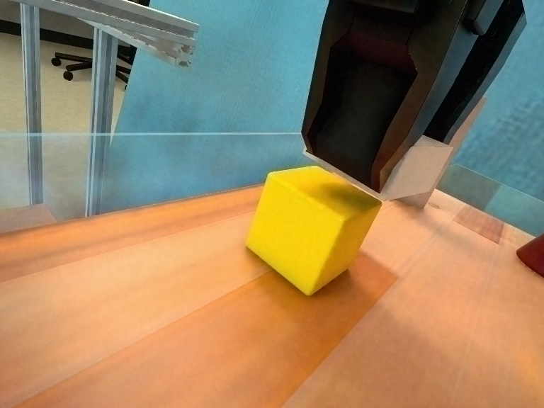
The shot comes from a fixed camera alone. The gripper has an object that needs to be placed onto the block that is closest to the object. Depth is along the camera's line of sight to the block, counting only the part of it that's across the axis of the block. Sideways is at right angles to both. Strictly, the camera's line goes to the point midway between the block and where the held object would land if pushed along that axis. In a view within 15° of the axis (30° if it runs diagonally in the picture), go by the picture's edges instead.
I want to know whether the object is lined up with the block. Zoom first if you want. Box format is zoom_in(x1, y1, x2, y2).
zoom_in(200, 80, 500, 380)
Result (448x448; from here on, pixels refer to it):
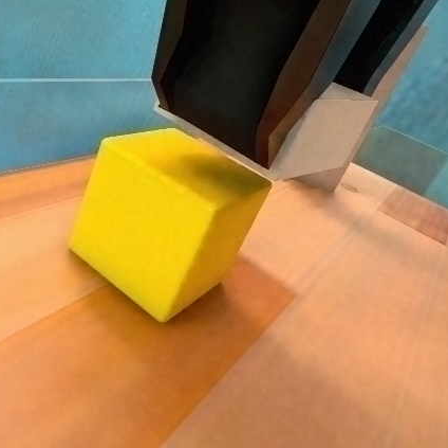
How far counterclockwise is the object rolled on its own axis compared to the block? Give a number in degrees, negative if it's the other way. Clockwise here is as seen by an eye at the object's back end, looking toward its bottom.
-8
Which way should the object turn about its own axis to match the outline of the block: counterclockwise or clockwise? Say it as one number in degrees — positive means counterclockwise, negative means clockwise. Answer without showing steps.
8
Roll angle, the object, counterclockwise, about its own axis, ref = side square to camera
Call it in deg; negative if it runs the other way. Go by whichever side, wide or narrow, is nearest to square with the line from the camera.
-26
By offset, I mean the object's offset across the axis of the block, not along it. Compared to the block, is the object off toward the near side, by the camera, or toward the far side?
Toward the near side, 2 mm.
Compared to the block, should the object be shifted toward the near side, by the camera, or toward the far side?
Toward the far side, 2 mm.
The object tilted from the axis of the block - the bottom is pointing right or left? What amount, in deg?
Right, 1 degree
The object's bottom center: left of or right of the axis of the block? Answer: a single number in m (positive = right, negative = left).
0.009
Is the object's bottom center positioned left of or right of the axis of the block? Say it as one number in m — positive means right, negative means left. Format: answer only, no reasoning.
0.009
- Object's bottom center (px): (248, 138)
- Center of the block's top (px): (191, 160)
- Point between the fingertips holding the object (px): (252, 133)
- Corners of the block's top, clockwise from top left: (99, 136), (173, 125), (276, 182), (218, 210)
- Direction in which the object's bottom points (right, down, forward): [-0.27, 0.86, 0.43]
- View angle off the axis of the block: 71 degrees
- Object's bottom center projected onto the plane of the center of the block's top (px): (229, 179)
